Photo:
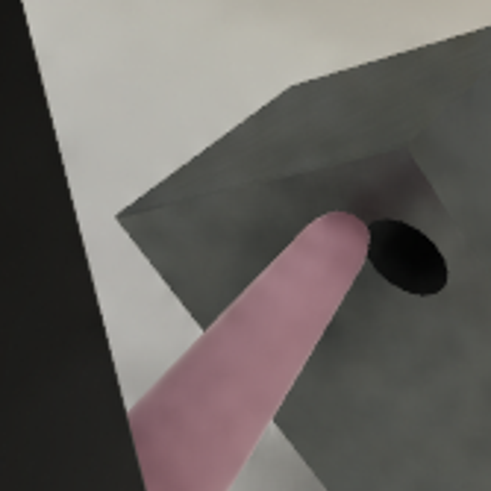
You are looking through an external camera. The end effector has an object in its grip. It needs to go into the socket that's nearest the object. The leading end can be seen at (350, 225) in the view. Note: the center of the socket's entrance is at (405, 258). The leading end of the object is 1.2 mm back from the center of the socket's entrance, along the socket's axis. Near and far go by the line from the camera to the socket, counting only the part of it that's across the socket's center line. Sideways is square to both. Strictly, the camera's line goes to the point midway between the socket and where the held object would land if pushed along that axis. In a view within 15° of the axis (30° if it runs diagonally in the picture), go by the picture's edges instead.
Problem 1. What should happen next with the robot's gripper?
Swing the object's back end 7° toward the top of the picture and 8° to the far side, pivoting on its leading end. Shift the object 5.5 mm toward the bottom of the picture. Then guide it straight in.

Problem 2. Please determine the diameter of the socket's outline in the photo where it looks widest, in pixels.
97 px

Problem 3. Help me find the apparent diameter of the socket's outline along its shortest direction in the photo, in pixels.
59 px

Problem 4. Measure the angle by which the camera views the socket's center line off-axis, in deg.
54°

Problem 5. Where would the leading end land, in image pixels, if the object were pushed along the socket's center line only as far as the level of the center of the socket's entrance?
(358, 217)
